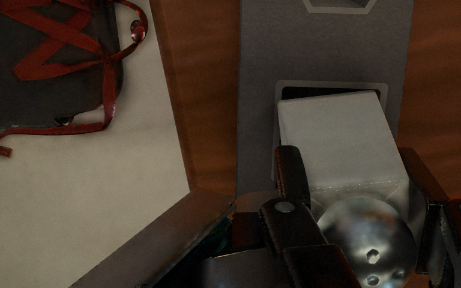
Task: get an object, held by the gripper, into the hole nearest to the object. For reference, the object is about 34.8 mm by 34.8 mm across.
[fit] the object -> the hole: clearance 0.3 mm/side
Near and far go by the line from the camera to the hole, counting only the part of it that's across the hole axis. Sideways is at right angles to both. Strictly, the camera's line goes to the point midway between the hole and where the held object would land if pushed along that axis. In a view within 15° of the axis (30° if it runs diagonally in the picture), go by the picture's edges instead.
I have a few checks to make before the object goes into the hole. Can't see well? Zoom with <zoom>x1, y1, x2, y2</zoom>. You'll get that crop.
<zoom>160, 8, 440, 288</zoom>
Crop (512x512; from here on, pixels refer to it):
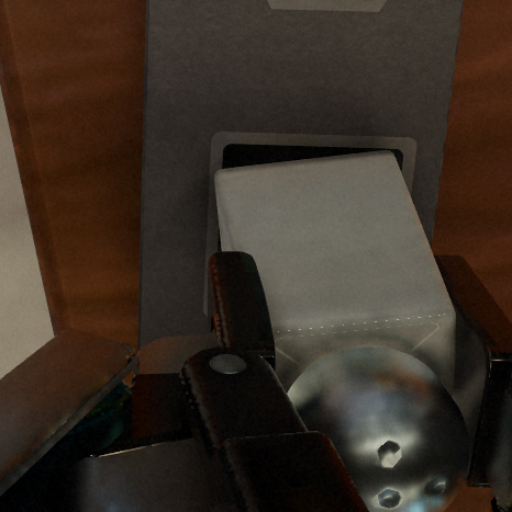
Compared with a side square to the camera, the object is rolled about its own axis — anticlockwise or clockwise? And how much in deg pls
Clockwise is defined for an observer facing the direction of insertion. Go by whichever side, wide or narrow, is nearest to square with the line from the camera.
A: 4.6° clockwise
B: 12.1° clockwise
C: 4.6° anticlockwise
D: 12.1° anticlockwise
B
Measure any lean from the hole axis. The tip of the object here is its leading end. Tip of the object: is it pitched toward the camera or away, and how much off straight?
Toward, 6.3°
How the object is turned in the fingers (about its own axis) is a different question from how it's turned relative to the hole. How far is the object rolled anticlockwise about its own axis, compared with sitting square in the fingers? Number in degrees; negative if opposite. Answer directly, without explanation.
7.3
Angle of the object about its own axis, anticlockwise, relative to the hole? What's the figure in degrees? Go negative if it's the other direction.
8.6
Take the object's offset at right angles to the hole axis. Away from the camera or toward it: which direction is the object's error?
Away from the camera.
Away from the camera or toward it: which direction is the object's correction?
Toward the camera.
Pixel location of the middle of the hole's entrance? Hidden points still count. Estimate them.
(306, 231)
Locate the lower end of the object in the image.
(307, 237)
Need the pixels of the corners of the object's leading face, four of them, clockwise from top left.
(212, 167), (393, 147), (396, 303), (229, 320)
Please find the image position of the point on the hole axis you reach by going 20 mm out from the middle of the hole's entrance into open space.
(318, 266)
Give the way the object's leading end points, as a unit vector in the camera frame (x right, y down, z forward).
[0.03, -0.44, 0.90]
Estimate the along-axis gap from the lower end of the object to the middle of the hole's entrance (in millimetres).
2
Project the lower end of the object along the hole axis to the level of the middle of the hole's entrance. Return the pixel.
(306, 234)
